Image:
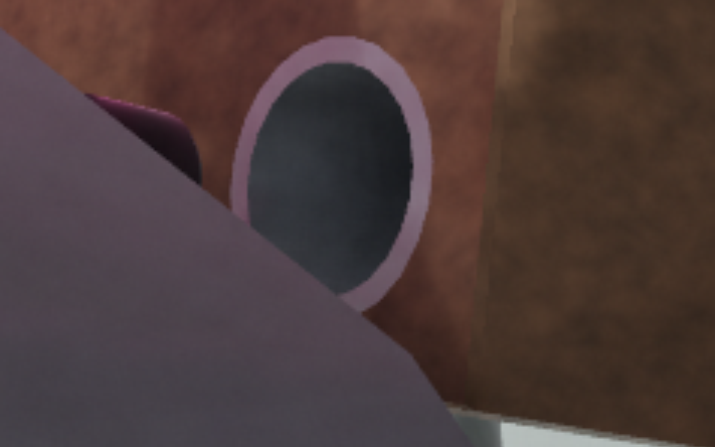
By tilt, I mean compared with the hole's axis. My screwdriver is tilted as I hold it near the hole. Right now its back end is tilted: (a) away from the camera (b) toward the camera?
a
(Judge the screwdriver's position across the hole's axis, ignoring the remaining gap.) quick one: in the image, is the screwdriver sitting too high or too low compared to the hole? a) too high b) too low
b
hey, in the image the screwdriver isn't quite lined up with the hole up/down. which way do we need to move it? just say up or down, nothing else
up
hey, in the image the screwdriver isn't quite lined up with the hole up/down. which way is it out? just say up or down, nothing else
down
